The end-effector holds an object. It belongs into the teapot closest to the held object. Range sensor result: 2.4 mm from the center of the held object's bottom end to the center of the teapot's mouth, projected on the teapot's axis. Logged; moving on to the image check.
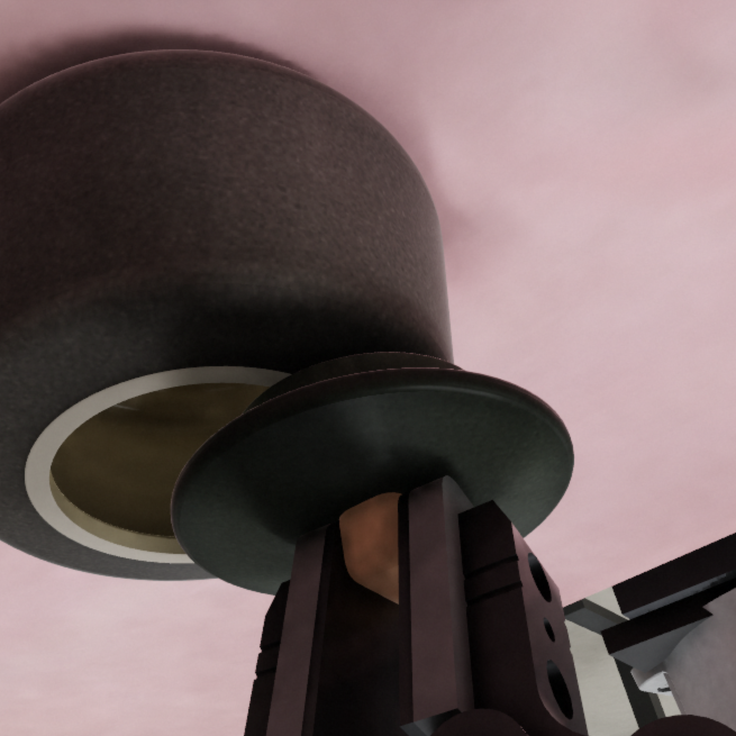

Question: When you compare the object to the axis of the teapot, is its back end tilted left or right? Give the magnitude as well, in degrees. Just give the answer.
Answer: 1° left
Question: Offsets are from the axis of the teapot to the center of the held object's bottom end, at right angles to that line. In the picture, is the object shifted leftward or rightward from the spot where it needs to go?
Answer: It's shifted rightward.
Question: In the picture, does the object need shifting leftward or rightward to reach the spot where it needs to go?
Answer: It needs shifting leftward.
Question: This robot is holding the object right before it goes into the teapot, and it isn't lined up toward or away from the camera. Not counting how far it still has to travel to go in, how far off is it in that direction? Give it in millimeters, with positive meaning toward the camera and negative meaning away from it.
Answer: +9 mm
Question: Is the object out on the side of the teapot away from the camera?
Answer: No
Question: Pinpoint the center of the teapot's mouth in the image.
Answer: [210, 481]
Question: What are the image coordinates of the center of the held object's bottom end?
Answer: [362, 439]
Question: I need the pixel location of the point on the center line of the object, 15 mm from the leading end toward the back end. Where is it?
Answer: [378, 521]
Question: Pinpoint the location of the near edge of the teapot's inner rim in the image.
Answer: [183, 385]
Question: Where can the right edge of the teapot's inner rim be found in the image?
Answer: [361, 458]
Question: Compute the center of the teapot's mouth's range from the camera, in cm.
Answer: 14.4 cm
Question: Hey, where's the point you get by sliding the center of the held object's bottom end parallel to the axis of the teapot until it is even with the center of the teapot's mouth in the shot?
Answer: [359, 427]
